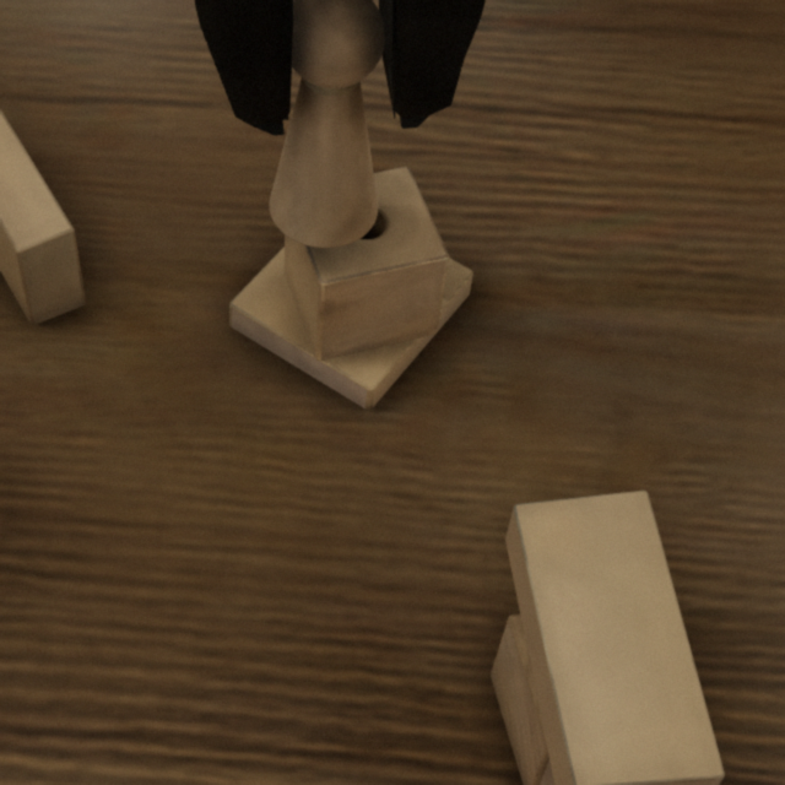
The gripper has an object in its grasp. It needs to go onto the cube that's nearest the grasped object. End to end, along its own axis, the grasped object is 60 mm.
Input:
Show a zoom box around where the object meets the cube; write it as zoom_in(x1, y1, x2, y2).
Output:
zoom_in(100, 0, 560, 460)
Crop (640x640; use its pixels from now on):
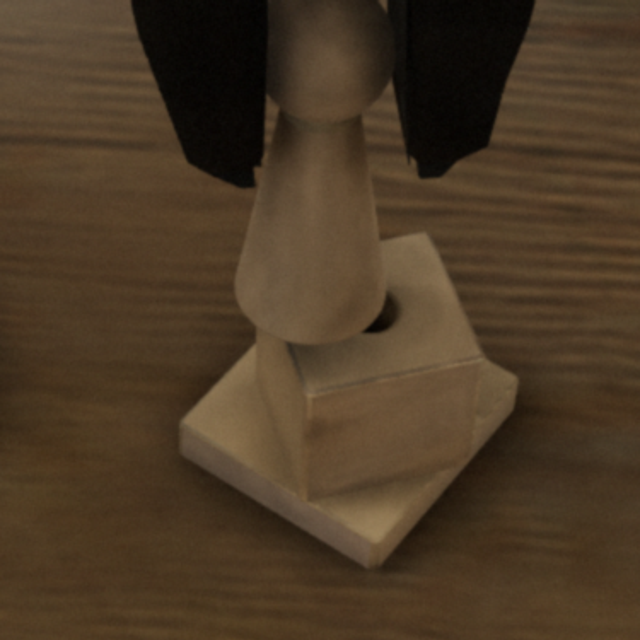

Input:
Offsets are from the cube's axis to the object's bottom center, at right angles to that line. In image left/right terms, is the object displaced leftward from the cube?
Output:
Yes

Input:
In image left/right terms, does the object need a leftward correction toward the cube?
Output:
No

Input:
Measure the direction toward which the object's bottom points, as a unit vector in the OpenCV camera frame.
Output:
[-0.08, 0.58, 0.81]

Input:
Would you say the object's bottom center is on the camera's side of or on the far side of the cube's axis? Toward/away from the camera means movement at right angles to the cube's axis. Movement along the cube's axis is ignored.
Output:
camera's side

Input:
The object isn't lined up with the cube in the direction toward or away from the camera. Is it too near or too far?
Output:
Too near

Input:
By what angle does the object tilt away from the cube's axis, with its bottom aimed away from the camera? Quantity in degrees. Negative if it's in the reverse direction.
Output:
-1.2

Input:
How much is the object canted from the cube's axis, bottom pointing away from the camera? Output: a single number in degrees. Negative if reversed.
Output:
-1.2

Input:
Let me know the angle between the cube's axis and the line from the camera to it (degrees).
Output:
41.0°

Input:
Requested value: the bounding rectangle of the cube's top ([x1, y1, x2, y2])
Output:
[254, 228, 488, 396]

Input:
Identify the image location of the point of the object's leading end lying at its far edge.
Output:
(314, 235)

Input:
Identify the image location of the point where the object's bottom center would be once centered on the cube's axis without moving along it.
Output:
(372, 275)

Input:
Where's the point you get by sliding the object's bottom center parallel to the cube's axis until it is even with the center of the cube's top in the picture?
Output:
(308, 323)

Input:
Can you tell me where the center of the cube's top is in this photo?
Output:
(370, 310)

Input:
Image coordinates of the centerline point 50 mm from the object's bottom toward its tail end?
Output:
(324, 50)

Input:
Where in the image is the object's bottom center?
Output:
(310, 289)
